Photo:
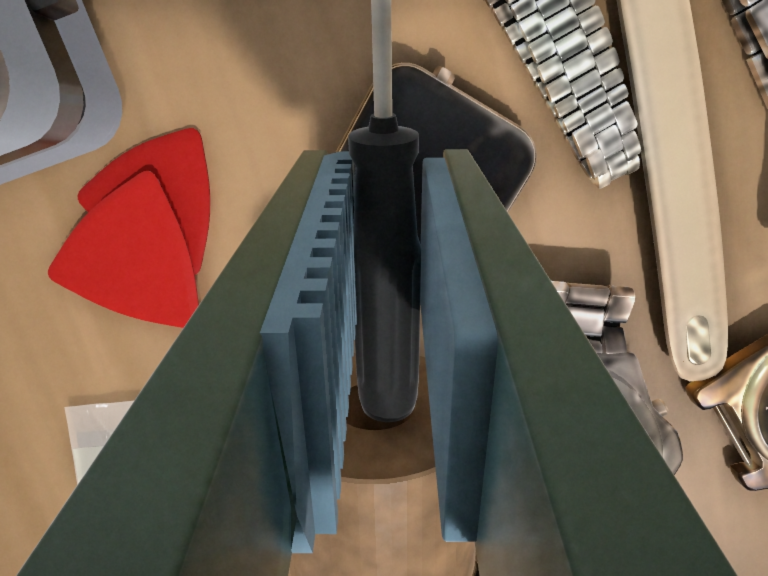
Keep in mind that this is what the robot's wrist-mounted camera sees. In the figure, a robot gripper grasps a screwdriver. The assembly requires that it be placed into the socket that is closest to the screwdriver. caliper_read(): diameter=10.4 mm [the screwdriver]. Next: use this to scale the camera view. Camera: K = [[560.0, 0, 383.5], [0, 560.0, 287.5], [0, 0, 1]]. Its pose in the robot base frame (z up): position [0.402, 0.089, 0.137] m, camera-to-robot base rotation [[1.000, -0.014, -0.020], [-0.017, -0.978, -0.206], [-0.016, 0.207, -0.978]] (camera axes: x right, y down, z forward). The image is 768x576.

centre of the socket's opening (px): (376, 404)
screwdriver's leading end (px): (388, 407)
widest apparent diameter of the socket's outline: 81 px
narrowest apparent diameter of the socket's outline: 48 px
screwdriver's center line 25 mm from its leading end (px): (386, 284)
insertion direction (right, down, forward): [0.02, 0.91, 0.41]
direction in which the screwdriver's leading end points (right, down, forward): [0.02, 0.85, 0.52]
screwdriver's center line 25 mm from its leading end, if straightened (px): (385, 274)
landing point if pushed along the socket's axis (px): (388, 419)

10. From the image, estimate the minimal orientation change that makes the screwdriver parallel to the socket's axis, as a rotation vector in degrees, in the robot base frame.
[-7, 0, 0]

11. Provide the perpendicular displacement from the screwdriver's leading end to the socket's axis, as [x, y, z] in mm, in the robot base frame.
[-2.3, 0.9, -4.3]

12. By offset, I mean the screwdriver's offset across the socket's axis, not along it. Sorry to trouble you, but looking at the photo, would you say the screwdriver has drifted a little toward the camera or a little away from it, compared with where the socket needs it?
toward

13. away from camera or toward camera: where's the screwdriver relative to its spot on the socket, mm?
toward camera, 4 mm

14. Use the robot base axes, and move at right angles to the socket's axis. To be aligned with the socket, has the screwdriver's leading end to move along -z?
yes

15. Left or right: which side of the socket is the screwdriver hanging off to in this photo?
right

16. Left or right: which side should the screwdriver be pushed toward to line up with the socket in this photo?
left

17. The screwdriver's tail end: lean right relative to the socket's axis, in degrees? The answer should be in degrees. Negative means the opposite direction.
0

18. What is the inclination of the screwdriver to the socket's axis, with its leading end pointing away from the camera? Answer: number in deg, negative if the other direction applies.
+7

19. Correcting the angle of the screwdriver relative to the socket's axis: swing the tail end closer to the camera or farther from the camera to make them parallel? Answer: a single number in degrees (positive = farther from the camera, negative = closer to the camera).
+7
